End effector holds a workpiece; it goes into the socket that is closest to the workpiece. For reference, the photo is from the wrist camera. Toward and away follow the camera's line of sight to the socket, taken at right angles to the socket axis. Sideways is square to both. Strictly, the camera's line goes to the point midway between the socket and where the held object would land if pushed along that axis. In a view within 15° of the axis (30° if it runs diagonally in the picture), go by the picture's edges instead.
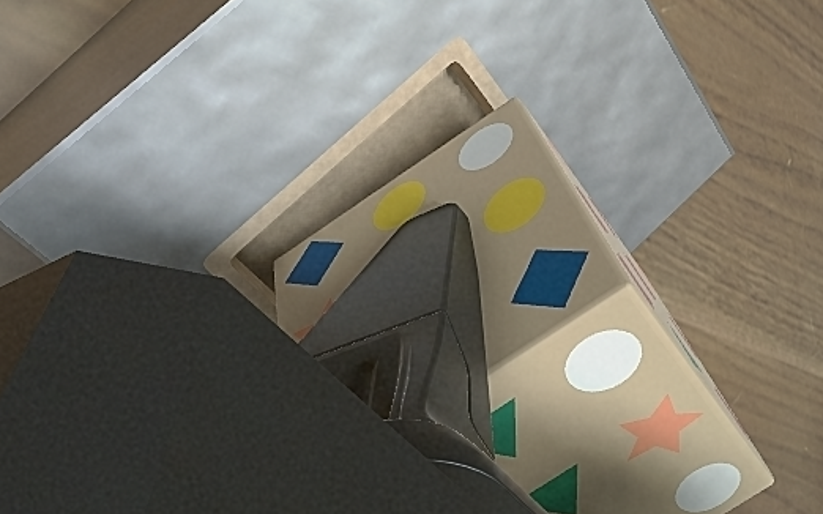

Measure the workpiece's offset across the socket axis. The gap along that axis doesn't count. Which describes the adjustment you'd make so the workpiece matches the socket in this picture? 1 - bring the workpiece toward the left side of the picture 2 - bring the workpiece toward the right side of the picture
1
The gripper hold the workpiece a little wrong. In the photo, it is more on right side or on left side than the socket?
Right side
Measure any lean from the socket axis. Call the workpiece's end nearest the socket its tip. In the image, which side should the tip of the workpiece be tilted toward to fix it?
Left
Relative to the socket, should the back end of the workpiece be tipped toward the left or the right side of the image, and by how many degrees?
Toward the right side, 15.5 degrees
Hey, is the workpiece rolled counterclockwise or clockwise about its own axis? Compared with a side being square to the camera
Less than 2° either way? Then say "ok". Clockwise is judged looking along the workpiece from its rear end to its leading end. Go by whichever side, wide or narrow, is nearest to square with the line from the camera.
Counterclockwise
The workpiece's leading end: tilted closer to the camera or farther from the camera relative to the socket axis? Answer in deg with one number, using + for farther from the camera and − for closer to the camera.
-0.3
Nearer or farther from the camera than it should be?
farther
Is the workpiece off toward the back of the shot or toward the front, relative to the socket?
Toward the back
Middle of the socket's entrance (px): (427, 251)
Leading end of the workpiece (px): (469, 267)
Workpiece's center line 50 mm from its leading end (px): (541, 460)
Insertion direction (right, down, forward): [-0.44, -0.31, 0.85]
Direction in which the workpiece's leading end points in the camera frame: [-0.23, -0.48, 0.84]
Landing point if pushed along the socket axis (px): (453, 250)
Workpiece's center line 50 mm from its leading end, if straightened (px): (606, 404)
